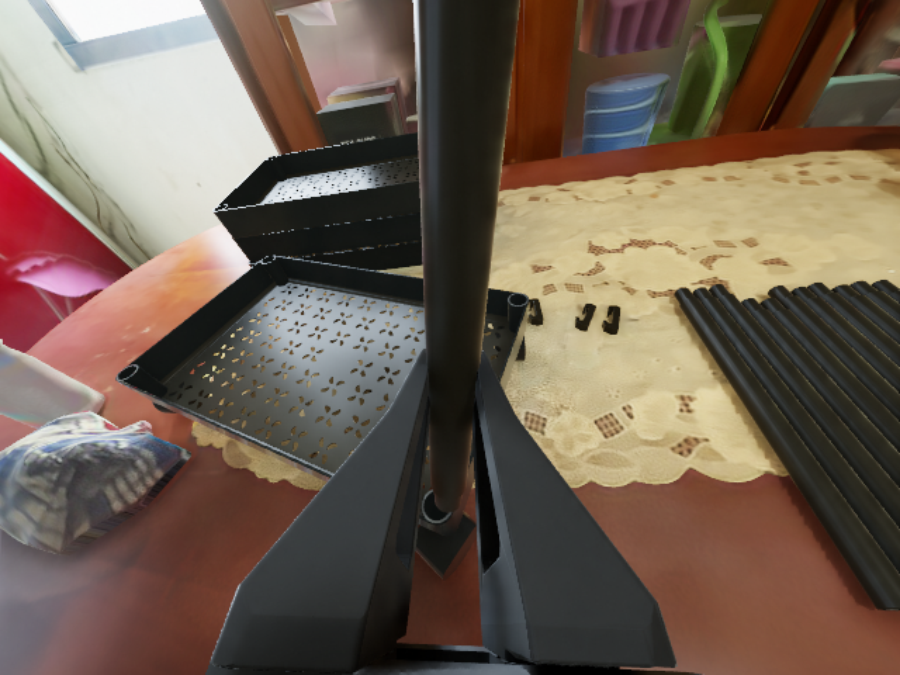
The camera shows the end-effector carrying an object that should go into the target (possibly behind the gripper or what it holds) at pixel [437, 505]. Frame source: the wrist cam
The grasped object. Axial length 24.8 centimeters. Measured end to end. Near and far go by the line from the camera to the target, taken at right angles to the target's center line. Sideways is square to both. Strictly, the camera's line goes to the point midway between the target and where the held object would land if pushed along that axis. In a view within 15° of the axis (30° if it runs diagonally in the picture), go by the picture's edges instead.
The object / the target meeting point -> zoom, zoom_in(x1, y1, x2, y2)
zoom_in(360, 420, 510, 570)
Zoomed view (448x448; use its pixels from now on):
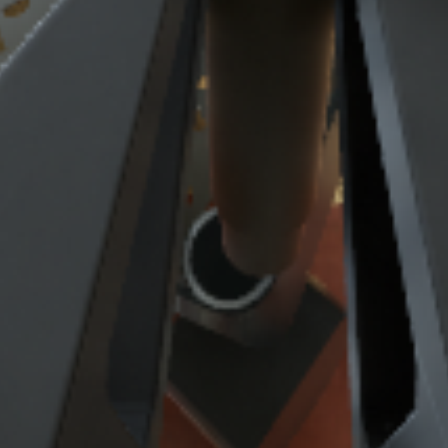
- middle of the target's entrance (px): [230, 254]
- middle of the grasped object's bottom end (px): [262, 235]
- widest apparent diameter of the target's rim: 86 px
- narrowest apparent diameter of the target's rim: 75 px
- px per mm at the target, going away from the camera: 5.8
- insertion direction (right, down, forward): [0.13, 0.67, 0.73]
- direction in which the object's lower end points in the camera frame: [-0.02, 0.78, 0.63]
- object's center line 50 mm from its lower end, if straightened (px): [208, 120]
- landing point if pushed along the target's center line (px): [272, 258]
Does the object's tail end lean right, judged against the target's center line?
yes
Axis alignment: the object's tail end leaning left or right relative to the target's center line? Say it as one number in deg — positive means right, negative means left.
+12
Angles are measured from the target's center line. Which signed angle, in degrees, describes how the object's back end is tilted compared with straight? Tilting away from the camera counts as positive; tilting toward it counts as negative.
+3°
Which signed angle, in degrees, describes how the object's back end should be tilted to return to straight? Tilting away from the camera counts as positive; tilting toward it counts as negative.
-3°
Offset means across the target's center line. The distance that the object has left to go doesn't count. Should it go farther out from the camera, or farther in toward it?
Farther out from the camera, 4.7 mm.
